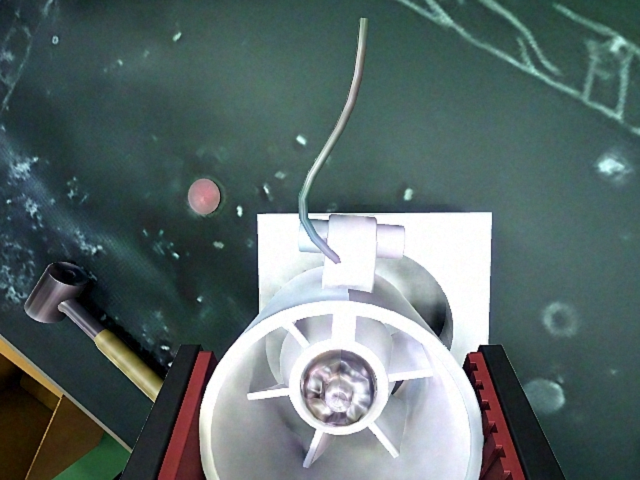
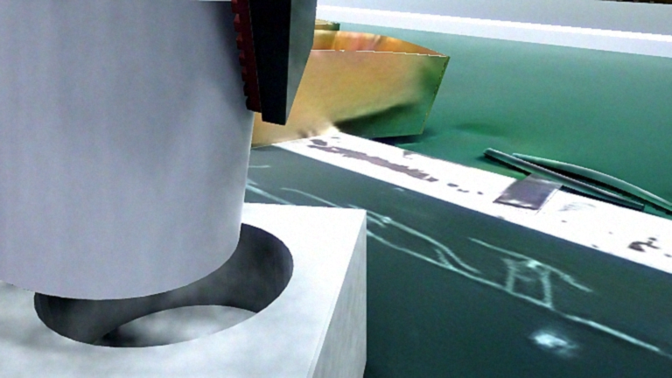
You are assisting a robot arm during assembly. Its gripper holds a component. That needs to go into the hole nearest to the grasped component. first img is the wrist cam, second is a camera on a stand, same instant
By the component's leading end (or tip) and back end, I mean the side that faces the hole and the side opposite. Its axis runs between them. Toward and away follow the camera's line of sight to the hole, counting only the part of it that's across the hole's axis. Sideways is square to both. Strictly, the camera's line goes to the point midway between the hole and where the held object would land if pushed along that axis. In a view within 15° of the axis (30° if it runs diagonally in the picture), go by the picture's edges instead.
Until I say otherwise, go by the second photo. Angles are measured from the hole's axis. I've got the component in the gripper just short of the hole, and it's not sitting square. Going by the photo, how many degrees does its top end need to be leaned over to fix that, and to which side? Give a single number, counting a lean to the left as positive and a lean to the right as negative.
9°
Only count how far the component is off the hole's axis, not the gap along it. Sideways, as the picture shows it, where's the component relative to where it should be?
Too far left
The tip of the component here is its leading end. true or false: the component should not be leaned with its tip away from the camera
true
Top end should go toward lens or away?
away
